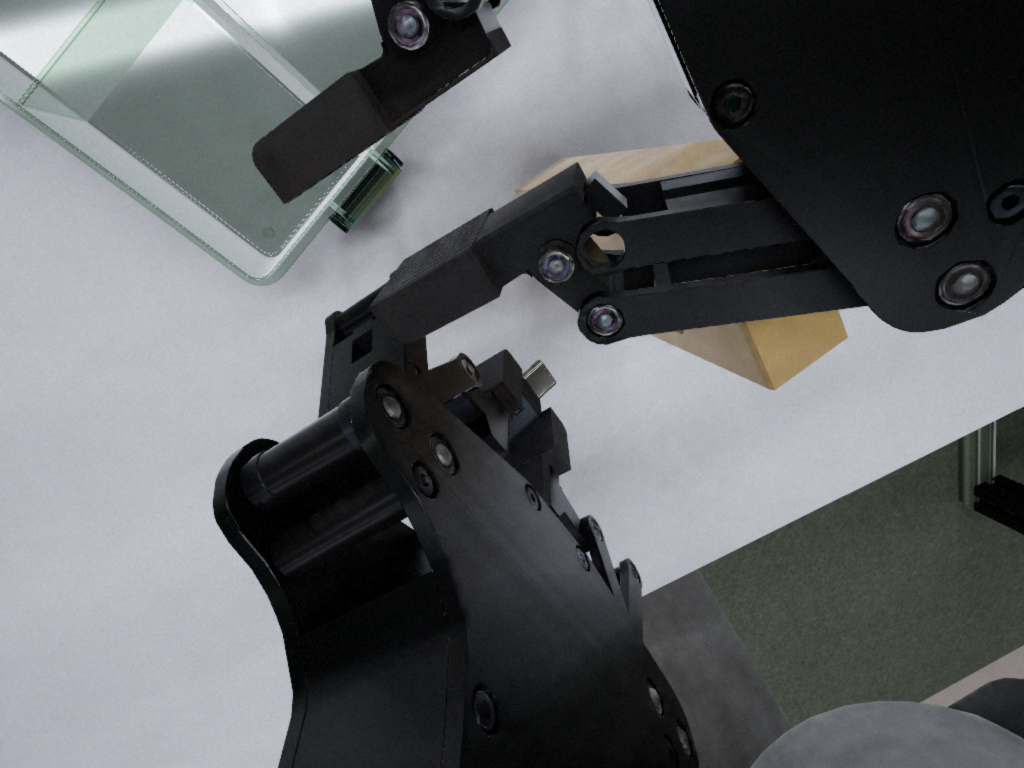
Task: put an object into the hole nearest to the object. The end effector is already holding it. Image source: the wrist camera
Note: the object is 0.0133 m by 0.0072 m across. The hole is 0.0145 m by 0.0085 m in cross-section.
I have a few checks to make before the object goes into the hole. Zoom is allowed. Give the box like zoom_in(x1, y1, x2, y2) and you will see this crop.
zoom_in(520, 170, 770, 420)
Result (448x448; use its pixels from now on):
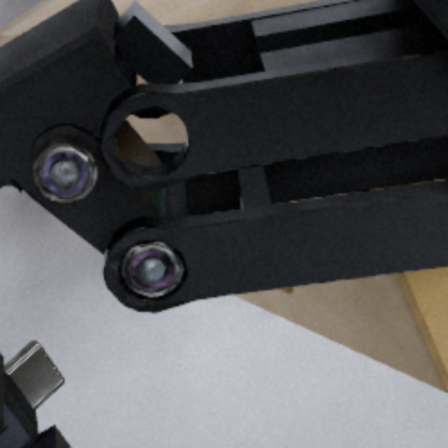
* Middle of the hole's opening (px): [262, 250]
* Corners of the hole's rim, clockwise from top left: [227, 205], [257, 214], [297, 297], [267, 284]
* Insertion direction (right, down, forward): [0.82, -0.57, 0.06]
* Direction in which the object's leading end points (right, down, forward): [0.72, -0.66, 0.21]
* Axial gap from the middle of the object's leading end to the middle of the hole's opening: 35.1 mm
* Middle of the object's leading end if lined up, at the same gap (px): [66, 388]
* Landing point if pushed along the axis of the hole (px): [248, 221]

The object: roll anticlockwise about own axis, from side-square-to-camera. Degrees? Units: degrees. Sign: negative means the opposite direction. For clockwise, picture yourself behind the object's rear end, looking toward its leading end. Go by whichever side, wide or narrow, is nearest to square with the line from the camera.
-28

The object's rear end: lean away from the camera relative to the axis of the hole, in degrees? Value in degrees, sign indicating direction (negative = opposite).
-8

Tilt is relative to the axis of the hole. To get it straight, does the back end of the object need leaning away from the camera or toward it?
Away from the camera

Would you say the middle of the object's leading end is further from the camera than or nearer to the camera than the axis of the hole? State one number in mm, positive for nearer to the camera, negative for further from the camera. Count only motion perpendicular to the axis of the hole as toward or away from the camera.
2.5

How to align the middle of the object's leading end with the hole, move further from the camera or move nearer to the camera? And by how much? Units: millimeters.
2.5 mm further

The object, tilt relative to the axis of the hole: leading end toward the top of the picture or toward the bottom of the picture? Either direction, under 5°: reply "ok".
Up
